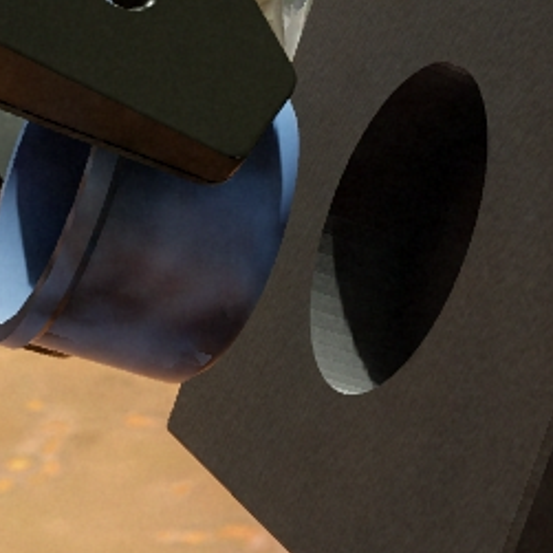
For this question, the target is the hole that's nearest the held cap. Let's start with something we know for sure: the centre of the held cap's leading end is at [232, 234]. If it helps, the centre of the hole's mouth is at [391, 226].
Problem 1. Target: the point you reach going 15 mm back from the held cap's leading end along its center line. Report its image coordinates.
[93, 186]
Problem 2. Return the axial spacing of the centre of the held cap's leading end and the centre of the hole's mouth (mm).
15
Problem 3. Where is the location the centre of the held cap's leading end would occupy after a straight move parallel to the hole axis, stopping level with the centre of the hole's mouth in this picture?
[364, 277]
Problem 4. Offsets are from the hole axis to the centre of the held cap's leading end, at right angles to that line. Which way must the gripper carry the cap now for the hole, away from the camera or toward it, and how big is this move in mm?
Toward the camera, 2 mm.
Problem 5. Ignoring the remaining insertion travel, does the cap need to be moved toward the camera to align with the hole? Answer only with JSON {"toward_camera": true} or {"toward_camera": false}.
{"toward_camera": true}
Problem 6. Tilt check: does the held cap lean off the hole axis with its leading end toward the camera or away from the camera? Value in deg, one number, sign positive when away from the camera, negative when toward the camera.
0.1
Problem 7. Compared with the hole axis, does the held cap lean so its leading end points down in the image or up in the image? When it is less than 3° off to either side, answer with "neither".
neither
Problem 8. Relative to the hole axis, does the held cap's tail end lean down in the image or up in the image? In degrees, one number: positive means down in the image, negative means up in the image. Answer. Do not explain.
-0.6
